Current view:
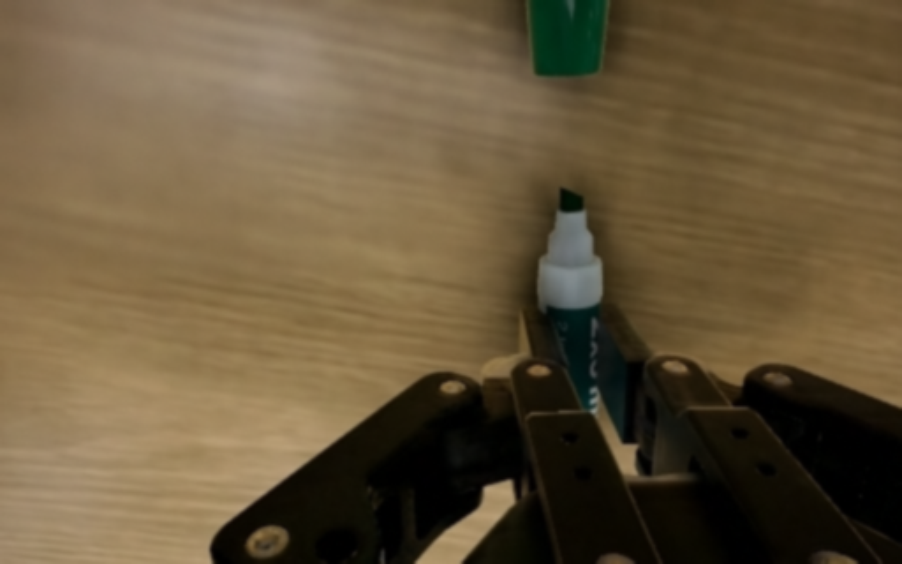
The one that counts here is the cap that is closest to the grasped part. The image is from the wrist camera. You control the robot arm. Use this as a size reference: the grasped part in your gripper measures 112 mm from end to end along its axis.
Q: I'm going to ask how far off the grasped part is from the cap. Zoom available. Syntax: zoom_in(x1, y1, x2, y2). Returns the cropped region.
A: zoom_in(410, 0, 770, 360)
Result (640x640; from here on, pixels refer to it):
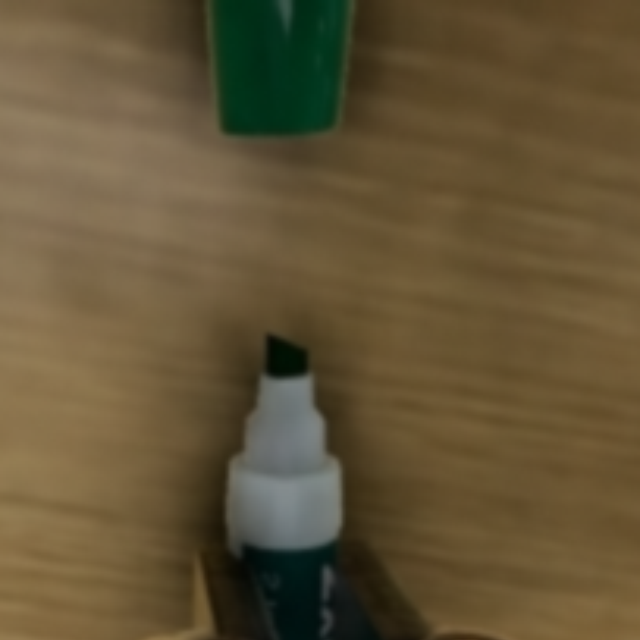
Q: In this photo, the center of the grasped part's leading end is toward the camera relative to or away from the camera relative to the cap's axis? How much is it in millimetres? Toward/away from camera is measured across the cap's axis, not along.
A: Unclear from this view: probably between 11.0 mm toward and 5.0 mm away. A closer look or another angle would help.
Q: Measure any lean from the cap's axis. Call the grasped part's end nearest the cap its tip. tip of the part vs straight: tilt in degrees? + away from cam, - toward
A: +5.5°
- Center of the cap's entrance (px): (277, 129)
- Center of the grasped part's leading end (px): (280, 333)
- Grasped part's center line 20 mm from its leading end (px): (278, 467)
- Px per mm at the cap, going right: 7.9
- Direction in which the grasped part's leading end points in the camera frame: [-0.05, -0.94, -0.33]
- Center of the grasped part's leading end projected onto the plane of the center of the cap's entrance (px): (283, 127)
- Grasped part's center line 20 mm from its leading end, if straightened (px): (278, 462)
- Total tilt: 5.5 deg
